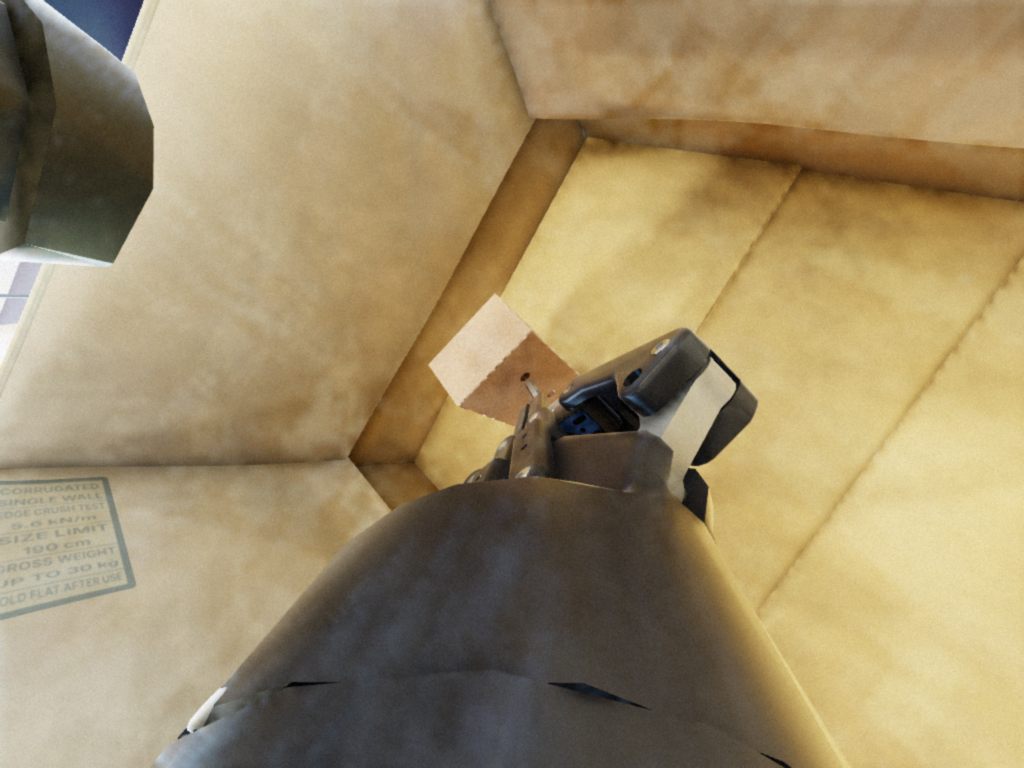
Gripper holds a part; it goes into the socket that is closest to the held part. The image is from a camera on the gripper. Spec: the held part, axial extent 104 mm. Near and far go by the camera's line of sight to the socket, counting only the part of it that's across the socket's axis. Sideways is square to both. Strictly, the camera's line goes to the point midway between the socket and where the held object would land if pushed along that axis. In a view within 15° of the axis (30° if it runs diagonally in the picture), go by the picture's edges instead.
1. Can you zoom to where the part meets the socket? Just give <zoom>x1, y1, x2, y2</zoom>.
<zoom>460, 360, 560, 460</zoom>
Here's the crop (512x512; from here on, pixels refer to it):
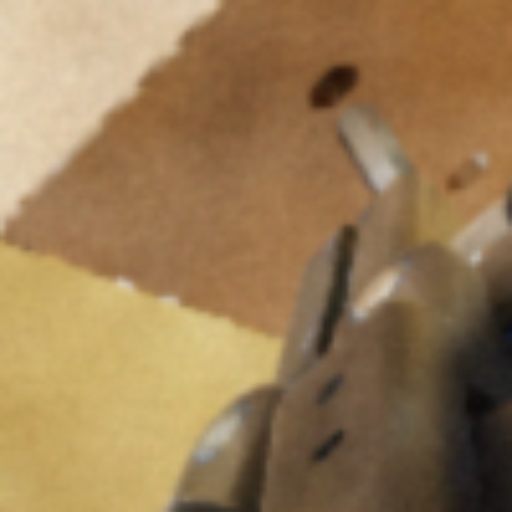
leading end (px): [354, 118]
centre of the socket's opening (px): [333, 87]
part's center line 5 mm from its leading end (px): [374, 151]
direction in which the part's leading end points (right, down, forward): [-0.39, -0.70, 0.60]
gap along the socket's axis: 2.3 mm
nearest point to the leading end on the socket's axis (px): [345, 101]
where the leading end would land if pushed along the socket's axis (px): [342, 104]
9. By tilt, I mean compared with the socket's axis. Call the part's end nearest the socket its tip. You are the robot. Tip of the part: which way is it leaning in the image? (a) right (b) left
a
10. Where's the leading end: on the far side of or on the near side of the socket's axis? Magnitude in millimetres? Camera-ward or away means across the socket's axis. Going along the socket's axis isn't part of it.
4.4 mm to the far side
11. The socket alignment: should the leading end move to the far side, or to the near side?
near side
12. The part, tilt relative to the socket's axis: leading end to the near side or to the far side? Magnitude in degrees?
Can't tell exactly from this view: probably between 0 degrees and 28 degrees to the far side. A closer look or another angle would help.
